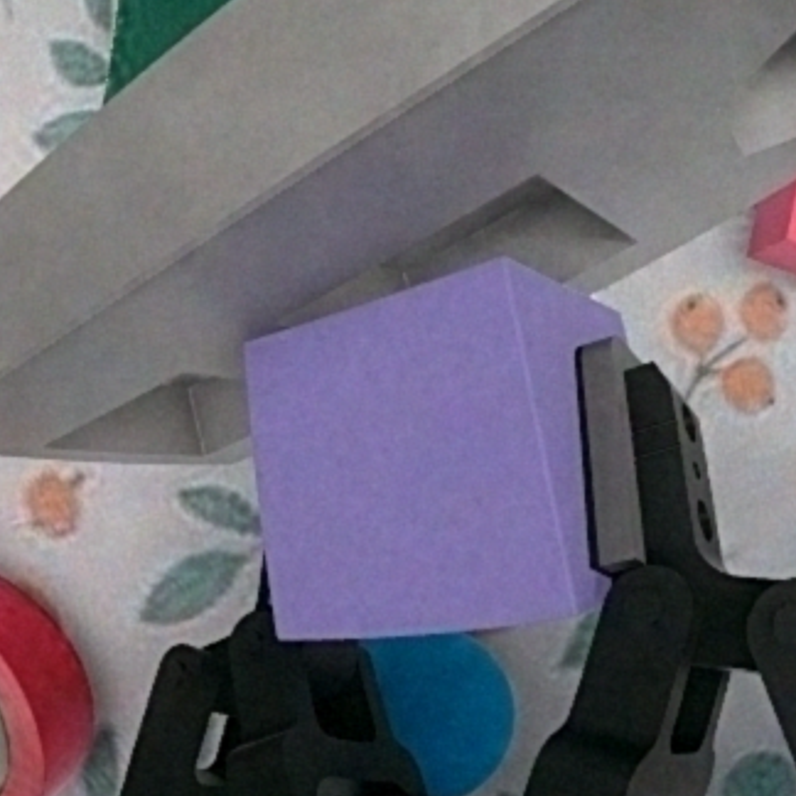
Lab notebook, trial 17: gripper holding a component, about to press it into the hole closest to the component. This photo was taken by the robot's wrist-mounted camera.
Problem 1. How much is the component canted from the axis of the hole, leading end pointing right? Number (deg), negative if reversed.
+9.7
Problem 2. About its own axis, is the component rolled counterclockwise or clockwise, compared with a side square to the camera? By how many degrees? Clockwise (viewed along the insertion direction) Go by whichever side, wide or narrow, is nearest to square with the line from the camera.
counterclockwise, 28.9°
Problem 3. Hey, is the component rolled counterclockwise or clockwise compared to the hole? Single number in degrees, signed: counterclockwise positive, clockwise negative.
+0.2
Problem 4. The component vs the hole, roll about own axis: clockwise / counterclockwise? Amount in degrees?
counterclockwise, 0.2°
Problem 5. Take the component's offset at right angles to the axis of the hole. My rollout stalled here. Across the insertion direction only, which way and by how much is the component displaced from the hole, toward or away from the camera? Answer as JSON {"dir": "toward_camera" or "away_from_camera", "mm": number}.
{"dir": "away_from_camera", "mm": 3}
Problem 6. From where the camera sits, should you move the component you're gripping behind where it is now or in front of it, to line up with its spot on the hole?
In front
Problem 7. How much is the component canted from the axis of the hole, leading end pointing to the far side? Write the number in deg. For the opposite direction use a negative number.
-0.9
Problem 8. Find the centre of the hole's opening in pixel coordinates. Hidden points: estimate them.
[471, 282]
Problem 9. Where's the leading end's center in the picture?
[443, 329]
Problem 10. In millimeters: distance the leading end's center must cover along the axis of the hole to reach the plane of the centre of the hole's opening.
5 mm
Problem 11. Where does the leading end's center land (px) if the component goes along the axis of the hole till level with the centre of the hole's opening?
[434, 302]
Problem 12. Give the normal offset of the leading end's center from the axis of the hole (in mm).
8 mm
